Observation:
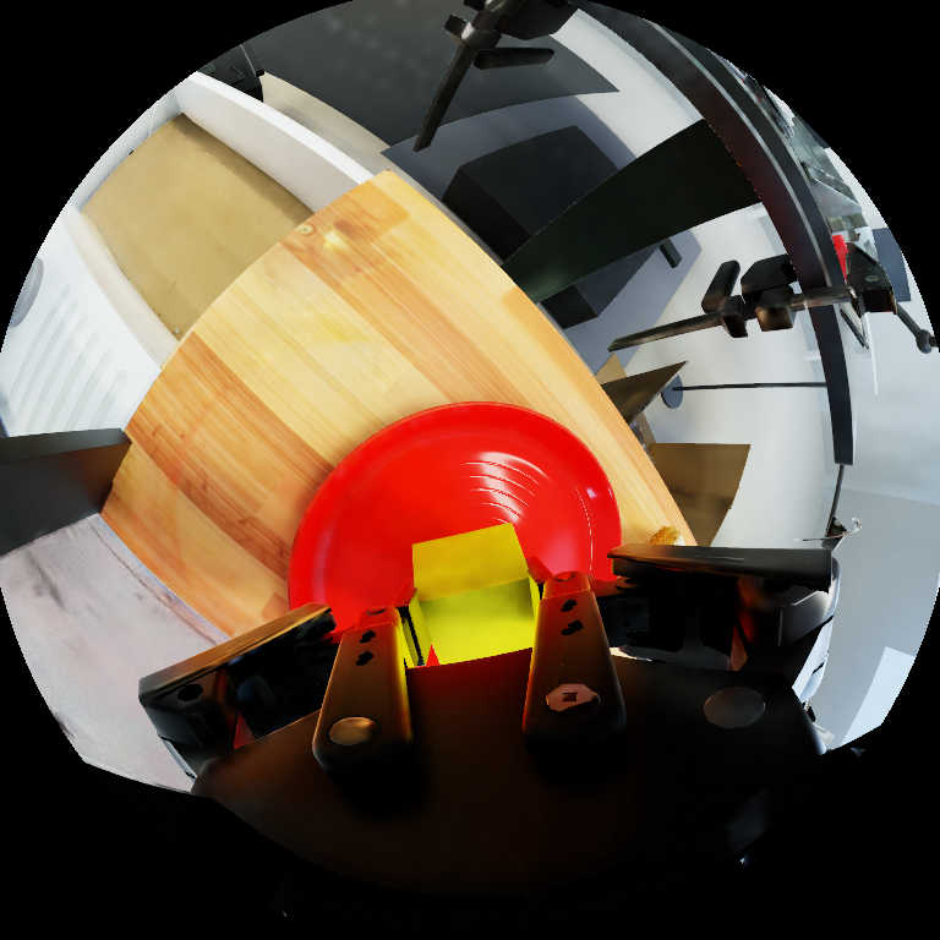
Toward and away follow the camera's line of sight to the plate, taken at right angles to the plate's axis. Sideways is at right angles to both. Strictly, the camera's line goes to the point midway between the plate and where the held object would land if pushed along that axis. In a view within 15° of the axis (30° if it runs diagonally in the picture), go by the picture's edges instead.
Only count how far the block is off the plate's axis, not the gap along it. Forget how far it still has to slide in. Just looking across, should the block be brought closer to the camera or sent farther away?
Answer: farther away

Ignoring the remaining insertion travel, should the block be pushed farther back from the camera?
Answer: Yes.

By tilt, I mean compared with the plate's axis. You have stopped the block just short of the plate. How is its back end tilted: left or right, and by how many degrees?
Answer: Left, 18°
